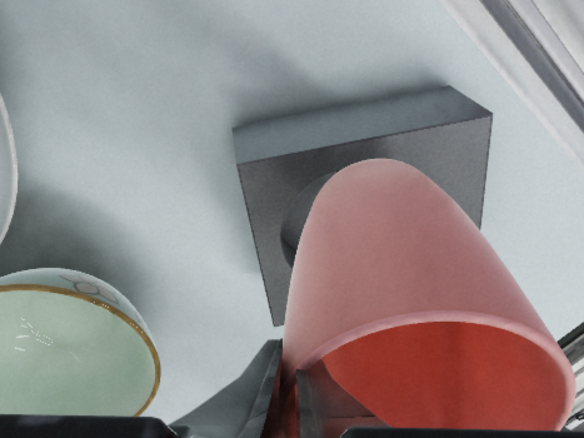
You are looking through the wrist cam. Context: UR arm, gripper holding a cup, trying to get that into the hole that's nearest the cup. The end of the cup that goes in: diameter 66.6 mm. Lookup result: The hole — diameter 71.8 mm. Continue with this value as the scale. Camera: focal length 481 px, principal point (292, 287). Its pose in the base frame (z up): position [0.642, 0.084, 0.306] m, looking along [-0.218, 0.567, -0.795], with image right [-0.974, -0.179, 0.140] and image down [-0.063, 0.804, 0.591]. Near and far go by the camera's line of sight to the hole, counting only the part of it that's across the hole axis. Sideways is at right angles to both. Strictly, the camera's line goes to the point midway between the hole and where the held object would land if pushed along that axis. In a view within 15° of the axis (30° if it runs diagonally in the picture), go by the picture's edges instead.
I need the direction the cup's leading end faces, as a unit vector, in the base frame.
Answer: [-0.14, -0.08, -0.99]
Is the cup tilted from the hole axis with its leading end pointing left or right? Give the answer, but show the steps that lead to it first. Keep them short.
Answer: Leading end at (373, 214)
50 mm back along its center line: (389, 288)
If it were straight, that would be at (412, 281)
The difference has a component of 22.9 px left
At about 2.88 px/mm, that's 22.9 / 2.88 = 8.0 mm
Its tail end leans asin(8.0 / 50) = 9° that way, so its leading end points right
=> right
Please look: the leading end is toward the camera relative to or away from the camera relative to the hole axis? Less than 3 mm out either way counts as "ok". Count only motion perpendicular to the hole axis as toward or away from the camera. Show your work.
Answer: Leading end at (373, 214), hole at (347, 233)
Gap along the axis ≈ 34.0 mm
Pushed straight in, it lands at (354, 182)
Its miss has a component of 41.7 px toward the camera
Scale that way ≈ 1.69 px/mm
Offset = 41.7 / 1.69 = 24.7 mm
=> toward
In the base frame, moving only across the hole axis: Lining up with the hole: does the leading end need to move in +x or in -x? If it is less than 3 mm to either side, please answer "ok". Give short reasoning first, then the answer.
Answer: Move right ≈ -14.6 mm, along [-0.78, -0.62, 0.00]
Move away from the camera ≈ 24.6 mm, along [-0.62, 0.78, 0.00]
x: -14.6 × -0.78 + 24.6 × -0.62 = -3.9 mm
=> -x
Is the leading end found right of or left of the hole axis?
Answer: right
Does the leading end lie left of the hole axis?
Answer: no
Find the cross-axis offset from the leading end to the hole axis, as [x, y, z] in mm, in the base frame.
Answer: [-3.8, 28.4, 0.0]
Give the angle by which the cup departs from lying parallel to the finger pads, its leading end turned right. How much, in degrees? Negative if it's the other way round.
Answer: 0
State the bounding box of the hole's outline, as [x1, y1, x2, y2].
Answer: [280, 168, 414, 288]
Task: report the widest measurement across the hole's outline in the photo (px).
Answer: 138
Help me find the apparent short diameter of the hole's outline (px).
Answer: 114
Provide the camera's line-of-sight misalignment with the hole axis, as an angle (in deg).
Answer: 33
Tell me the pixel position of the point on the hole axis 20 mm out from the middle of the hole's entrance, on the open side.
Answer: (357, 253)
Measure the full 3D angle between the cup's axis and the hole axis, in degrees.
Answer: 9
